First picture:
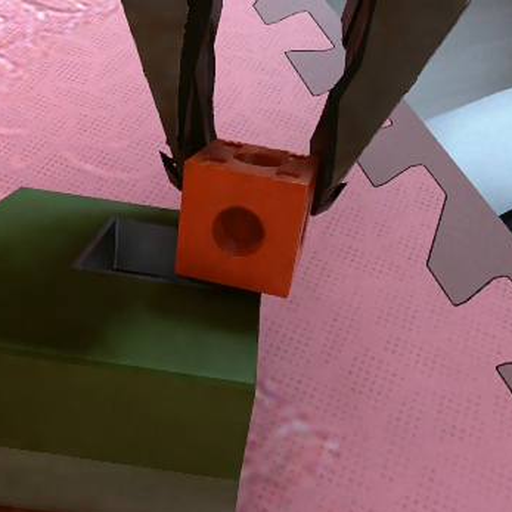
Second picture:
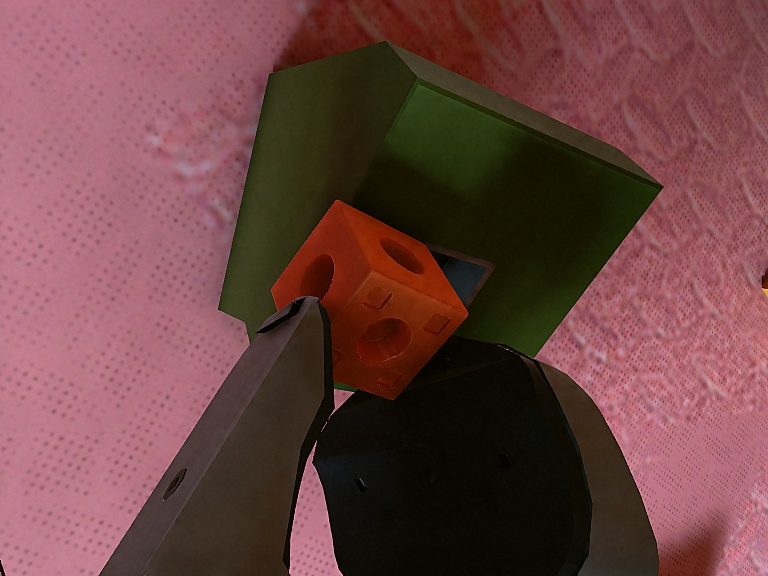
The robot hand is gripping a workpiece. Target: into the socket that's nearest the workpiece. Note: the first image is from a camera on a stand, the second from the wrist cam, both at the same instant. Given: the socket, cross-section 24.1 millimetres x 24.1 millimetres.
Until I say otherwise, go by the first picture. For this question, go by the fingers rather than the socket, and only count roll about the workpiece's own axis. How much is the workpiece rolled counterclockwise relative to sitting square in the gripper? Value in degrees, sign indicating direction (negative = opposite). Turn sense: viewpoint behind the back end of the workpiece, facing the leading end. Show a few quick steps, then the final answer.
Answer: Across its leading end, its midline runs from (191, 252) to (295, 275)
Square in the fingers, that would run from (189, 256) to (295, 271)
So it's rolled about 10° clockwise
Final answer: -10

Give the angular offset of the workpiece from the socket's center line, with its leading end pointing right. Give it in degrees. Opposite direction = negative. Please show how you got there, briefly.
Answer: Leading end at (242, 263)
10 mm back along its center line: (250, 212)
If it were straight, that would be at (250, 212)
The difference has a component of 0.3 px left
At about 5.67 px/mm, that's 0.3 / 5.67 = 0.1 mm
Its back end leans asin(0.1 / 10) = 1° that way, so its leading end points right
Final answer: 1

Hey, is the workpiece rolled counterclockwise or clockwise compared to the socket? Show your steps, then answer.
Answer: Across its leading end, its midline runs from (191, 252) to (295, 275)
Matched to the socket, that would run from (189, 256) to (295, 271)
So it's rolled about 9° clockwise
Final answer: clockwise

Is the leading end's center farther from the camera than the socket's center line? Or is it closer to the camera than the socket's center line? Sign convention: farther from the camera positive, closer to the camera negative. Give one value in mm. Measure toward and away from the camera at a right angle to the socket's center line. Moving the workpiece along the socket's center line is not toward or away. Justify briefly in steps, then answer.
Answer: The first picture: leading end at (242, 263), socket at (161, 249)
The second picture: leading end at (349, 266), socket at (405, 303)
Let g be the gap along the axis, d the offset away from the first picture's camera, and s the offset to the right in the first picture
s ≈ 15.5 mm
In the first picture it looks -1.4 mm out along the axis: 0.91 g + 0.41 d - 0.03 s = -1.4
In the second picture it looks -5.6 mm across the axis (right is positive): -0.72 d - 0.69 s = -5.6
Solving: g = 2.2 mm, d = -7.1 mm
Final answer: -7.1

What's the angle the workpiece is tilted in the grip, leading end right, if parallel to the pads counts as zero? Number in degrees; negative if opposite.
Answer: 0
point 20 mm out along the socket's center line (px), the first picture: (169, 147)
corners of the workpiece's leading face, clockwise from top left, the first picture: (205, 234), (301, 254), (287, 299), (173, 274)
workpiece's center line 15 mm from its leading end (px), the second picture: (375, 321)
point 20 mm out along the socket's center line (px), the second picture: (443, 377)
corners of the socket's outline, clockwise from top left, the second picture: (381, 235), (488, 267), (426, 360), (321, 339)
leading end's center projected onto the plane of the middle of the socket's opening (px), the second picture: (345, 258)
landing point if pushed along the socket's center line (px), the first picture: (240, 274)

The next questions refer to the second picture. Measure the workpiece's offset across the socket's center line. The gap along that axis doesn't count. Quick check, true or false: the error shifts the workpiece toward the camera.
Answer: True

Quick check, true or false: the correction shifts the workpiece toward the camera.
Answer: False
